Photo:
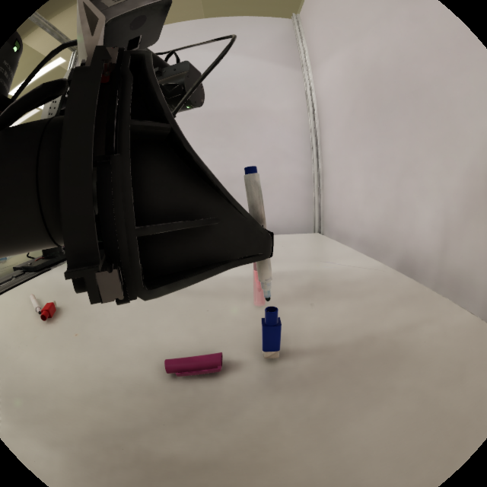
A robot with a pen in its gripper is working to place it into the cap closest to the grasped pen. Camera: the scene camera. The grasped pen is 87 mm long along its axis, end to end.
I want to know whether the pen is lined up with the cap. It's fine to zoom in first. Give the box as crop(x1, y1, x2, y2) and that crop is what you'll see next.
crop(220, 240, 320, 340)
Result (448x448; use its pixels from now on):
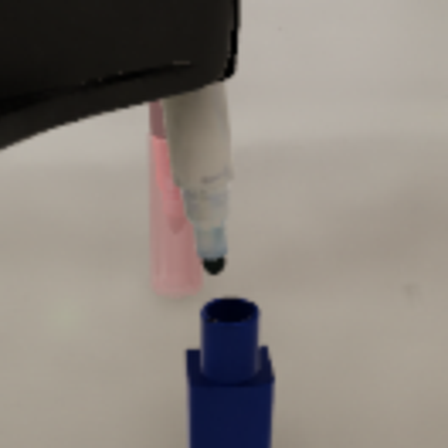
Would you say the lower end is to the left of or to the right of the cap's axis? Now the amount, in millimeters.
Left, 2.2 mm
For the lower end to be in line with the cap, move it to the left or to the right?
Right
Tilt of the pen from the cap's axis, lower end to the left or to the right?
Right
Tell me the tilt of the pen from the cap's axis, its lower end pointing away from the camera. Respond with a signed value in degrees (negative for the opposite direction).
0
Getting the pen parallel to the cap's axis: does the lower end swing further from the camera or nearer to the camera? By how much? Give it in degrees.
0°
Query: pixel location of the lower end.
(215, 273)
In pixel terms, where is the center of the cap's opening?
(230, 310)
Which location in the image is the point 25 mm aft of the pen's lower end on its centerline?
(196, 117)
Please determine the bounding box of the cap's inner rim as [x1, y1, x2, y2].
[206, 298, 254, 322]
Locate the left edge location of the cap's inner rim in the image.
(205, 310)
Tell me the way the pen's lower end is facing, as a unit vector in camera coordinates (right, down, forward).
[0.14, 0.97, 0.19]
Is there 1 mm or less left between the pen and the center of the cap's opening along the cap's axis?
No
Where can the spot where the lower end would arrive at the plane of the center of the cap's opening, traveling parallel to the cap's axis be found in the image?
(215, 303)
